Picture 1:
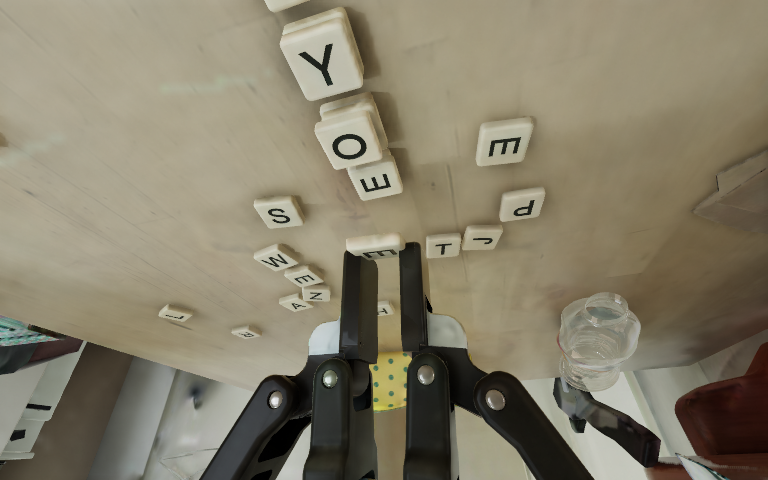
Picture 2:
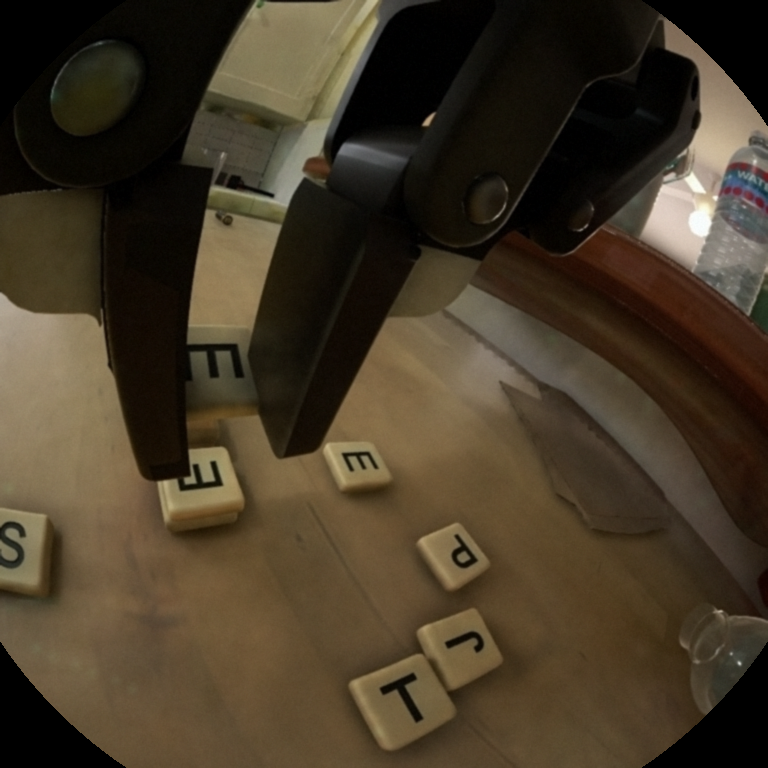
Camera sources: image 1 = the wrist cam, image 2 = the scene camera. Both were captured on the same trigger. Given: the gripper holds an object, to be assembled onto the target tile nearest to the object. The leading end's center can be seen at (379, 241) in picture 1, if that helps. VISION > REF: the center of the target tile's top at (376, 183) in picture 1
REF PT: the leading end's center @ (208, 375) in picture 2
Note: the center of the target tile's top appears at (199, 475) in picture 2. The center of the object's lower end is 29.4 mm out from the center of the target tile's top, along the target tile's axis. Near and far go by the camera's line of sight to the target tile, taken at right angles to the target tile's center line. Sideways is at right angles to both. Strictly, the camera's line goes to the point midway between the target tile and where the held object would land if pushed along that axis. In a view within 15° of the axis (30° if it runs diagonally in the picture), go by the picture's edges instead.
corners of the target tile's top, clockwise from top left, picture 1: (346, 172), (393, 161), (404, 193), (361, 202)
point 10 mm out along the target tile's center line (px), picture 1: (377, 201)
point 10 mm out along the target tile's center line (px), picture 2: (200, 447)
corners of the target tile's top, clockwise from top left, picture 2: (158, 449), (226, 444), (247, 501), (169, 513)
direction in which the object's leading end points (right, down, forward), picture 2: [-0.50, 0.57, 0.65]
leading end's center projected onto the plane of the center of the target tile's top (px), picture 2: (200, 474)
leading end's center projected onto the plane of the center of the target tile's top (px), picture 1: (377, 182)
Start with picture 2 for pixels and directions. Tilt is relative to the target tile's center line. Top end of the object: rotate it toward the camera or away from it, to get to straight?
Away
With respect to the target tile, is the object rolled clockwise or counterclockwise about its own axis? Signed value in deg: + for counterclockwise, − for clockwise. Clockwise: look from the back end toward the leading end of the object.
0
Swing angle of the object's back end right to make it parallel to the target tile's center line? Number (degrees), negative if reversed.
-1
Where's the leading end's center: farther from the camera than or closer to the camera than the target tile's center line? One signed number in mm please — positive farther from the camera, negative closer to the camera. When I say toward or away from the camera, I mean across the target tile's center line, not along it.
0.3
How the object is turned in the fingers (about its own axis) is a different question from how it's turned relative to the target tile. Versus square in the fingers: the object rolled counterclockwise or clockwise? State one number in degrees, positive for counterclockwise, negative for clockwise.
-1
